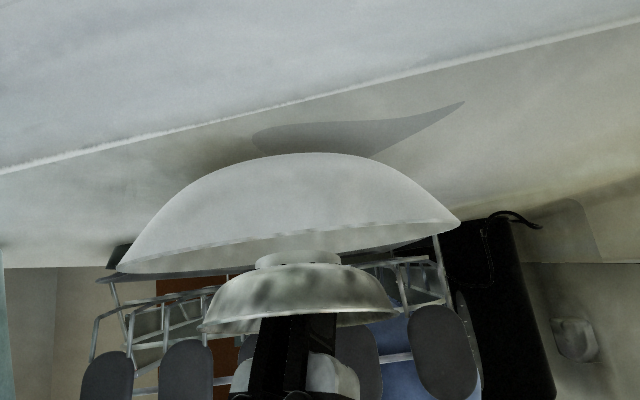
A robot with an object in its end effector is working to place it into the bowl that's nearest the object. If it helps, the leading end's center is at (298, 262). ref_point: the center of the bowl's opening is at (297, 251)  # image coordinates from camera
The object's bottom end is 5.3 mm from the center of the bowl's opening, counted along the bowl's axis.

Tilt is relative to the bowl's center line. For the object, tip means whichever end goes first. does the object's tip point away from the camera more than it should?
yes
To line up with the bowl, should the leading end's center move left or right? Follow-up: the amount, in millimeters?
right, 0.1 mm
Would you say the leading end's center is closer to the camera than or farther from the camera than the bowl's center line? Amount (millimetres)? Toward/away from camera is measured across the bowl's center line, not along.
Unclear from this view: somewhere between 4.0 mm closer and 24.0 mm farther. I'd look again from closer, or from another side.
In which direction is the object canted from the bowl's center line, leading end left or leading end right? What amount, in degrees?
right, 4.9°
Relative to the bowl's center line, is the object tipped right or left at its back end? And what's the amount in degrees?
left, 4.9°
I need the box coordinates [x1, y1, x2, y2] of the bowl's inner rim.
[125, 220, 449, 272]
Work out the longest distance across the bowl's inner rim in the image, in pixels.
327 px
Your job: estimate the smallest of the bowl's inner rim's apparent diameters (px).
26 px
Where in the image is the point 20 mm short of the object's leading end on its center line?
(300, 309)
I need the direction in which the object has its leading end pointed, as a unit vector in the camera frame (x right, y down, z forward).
[-0.07, -0.89, 0.45]
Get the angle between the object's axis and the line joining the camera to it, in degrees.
74.8°
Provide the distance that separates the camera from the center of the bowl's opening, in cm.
13.6 cm
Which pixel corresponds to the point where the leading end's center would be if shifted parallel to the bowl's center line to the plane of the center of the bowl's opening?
(297, 251)
